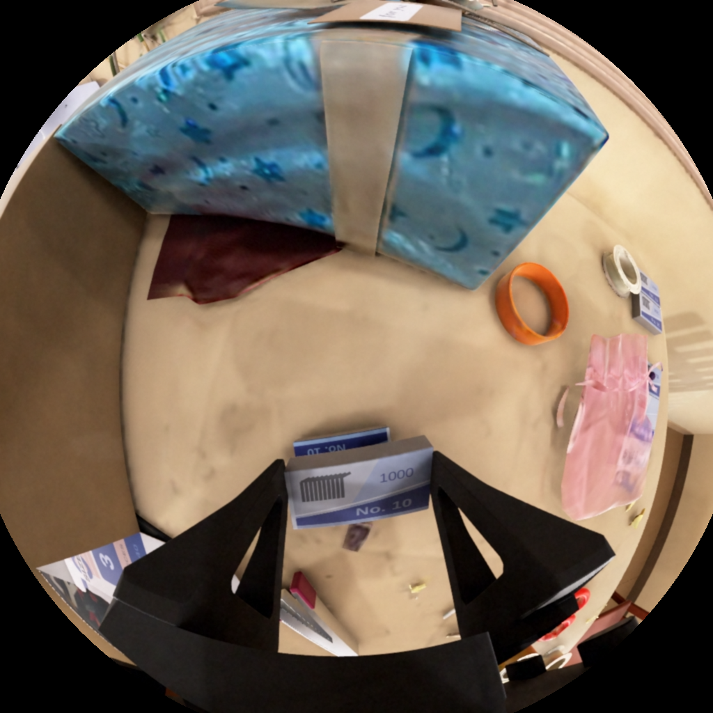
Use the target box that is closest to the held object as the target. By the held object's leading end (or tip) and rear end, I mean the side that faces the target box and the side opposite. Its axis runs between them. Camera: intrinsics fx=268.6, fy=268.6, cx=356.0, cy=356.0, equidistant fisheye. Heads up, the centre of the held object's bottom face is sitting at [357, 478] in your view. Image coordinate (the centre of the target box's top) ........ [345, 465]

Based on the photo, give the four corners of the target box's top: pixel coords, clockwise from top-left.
[290, 441], [389, 426], [399, 485], [302, 500]
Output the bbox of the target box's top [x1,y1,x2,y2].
[290, 426, 399, 500]
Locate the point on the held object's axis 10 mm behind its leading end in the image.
[358, 491]
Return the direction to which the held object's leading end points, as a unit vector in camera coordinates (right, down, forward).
[-0.05, -0.12, 0.99]
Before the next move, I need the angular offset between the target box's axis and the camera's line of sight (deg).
14.7°
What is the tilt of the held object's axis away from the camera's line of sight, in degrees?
33.1°
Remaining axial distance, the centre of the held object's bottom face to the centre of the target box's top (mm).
Hard to tell when looking along the axis: roughly 13 to 29 mm. A side view would help.
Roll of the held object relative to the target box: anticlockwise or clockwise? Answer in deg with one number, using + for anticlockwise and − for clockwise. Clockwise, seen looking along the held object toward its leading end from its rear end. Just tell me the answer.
+0.4
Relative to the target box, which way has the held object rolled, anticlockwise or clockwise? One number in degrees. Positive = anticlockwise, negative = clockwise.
+0.4
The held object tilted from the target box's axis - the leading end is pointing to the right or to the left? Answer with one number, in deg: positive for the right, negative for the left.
-1.2
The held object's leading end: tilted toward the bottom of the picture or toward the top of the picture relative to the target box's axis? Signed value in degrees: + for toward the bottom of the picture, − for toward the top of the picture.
-15.6
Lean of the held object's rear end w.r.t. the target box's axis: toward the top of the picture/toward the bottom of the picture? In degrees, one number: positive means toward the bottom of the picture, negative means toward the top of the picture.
+15.6
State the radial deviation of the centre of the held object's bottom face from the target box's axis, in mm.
5.9 mm
